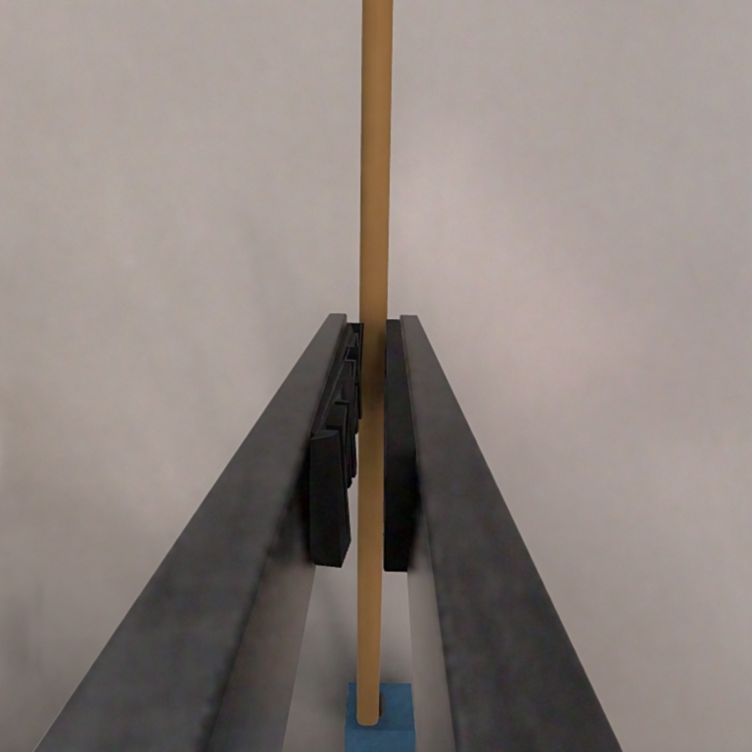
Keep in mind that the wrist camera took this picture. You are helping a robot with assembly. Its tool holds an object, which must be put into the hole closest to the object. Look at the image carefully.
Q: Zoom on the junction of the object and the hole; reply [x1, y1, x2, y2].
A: [320, 612, 460, 752]
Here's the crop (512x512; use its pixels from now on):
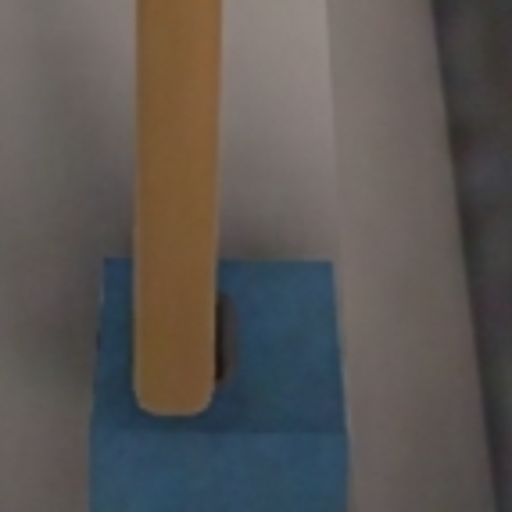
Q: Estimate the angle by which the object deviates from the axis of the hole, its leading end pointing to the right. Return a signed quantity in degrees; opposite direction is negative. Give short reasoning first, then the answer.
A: Leading end at (174, 376)
30 mm back along its center line: (177, 124)
If it were straight, that would be at (175, 74)
The difference has a component of 2.1 px to the right
At about 11.85 px/mm, that's 2.1 / 11.85 = 0.2 mm
Its rear end leans asin(0.2 / 30) = 0° that way
Final answer: 0
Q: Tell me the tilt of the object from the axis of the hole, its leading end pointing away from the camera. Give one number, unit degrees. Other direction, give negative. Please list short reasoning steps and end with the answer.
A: If it were straight, the object would be seen about 40° from end-on
It's seen about 31° from end-on
Its rear end leans 40 - 31 = 9° nearer to the camera, so its leading end points further from the camera
Final answer: 9
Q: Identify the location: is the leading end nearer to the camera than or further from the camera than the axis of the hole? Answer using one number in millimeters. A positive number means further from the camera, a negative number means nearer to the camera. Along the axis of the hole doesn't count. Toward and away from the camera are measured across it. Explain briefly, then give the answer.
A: Leading end at (174, 376), hole at (185, 337)
Gap along the axis ≈ 7.5 mm
Pushed straight in, it lands at (173, 448)
Its miss has a component of 111.0 px nearer to the camera
Scale that way ≈ 11.03 px/mm
Offset = 111.0 / 11.03 = 10.1 mm
Final answer: -10.1
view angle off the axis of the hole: 41°
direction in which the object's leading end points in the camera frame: [-0.02, 0.96, 0.29]
